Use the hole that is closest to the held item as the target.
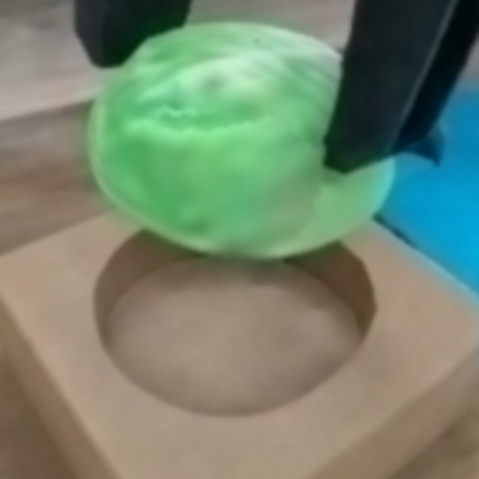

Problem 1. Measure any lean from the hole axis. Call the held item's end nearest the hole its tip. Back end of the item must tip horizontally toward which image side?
Left
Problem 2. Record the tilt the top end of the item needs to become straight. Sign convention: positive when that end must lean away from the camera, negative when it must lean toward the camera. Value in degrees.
-3°
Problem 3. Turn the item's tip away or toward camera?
away
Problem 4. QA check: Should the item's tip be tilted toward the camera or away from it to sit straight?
The tip should be tilted 3° away from the camera.
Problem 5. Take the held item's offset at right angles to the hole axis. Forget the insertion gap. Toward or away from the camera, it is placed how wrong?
Too far away from the camera
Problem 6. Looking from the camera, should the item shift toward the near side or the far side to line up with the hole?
Near side
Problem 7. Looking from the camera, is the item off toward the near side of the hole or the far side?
Far side
